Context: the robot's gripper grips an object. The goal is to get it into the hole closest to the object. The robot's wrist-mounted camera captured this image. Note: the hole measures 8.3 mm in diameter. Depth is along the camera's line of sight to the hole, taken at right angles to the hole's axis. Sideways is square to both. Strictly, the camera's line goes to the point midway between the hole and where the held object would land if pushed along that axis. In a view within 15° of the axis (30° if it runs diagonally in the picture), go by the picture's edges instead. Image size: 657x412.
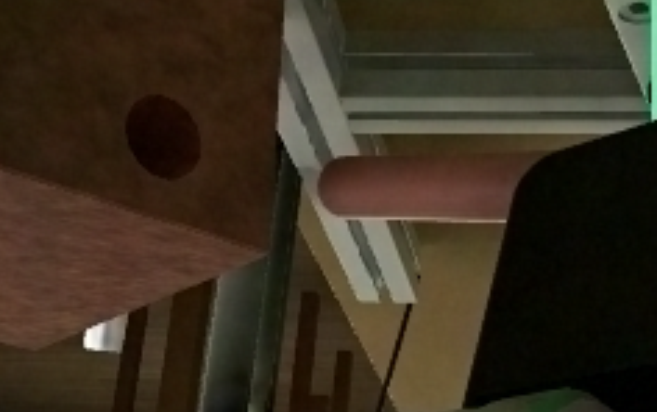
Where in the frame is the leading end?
(333, 187)
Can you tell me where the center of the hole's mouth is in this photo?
(164, 137)
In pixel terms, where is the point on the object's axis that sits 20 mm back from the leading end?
(476, 186)
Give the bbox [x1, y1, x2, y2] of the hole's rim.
[125, 95, 200, 179]
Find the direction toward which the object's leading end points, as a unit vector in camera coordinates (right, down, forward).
[-0.64, -0.03, 0.76]
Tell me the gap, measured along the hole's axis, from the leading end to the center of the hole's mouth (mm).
6.8 mm
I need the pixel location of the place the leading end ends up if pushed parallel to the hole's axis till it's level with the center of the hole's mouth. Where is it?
(290, 206)
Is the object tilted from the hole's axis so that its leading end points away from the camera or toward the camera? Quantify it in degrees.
Away, 9°
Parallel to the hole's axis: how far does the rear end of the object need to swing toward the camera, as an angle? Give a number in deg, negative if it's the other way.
-9
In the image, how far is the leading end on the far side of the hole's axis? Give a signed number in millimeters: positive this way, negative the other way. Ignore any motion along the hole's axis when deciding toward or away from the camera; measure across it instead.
10.3
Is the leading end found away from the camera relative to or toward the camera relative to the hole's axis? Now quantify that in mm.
Away, 10.3 mm
